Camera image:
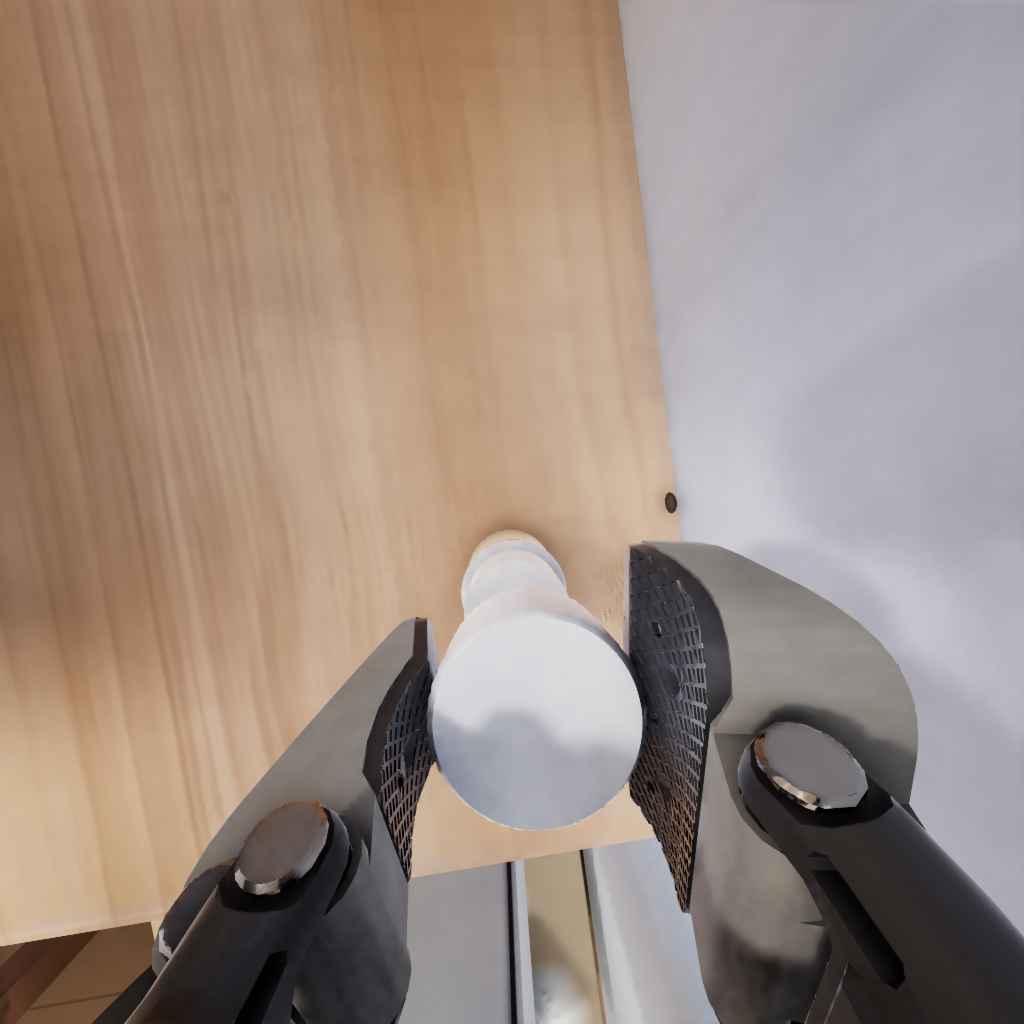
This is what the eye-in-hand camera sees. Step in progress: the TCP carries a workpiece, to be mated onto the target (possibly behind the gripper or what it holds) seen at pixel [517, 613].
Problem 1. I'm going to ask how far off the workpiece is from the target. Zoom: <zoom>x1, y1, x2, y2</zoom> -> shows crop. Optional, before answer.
<zoom>370, 520, 690, 840</zoom>
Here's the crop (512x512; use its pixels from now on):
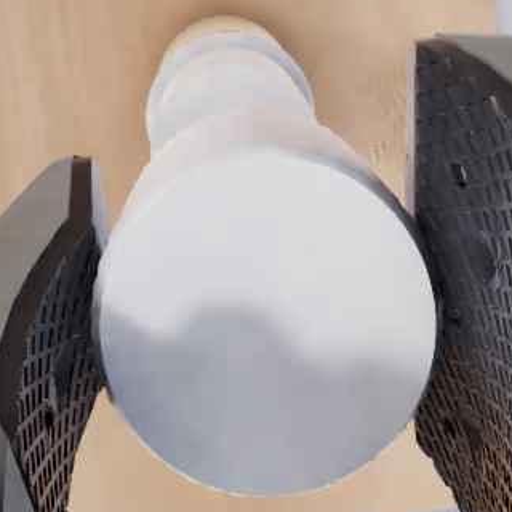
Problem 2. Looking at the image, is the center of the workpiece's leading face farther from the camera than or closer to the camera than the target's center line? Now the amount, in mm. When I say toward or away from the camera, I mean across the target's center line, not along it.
2.9 mm farther
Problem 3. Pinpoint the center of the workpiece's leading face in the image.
(255, 240)
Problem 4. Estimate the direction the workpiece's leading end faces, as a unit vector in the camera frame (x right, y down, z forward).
[-0.01, 0.02, 1.00]
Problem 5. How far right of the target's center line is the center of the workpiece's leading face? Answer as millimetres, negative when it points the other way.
0.4
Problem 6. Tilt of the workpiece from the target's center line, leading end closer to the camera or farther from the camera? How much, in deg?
4° farther
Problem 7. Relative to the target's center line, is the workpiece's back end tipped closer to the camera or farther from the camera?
closer
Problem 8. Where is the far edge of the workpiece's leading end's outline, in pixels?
(279, 373)
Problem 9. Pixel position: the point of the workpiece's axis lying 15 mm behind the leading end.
(262, 287)
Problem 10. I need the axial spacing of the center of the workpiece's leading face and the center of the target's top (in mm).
32.8
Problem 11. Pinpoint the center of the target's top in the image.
(236, 150)
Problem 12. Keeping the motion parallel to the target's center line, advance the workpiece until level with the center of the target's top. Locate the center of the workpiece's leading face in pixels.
(241, 164)
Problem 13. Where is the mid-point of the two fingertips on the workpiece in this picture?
(252, 162)
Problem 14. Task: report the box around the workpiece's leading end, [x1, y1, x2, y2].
[122, 106, 388, 375]
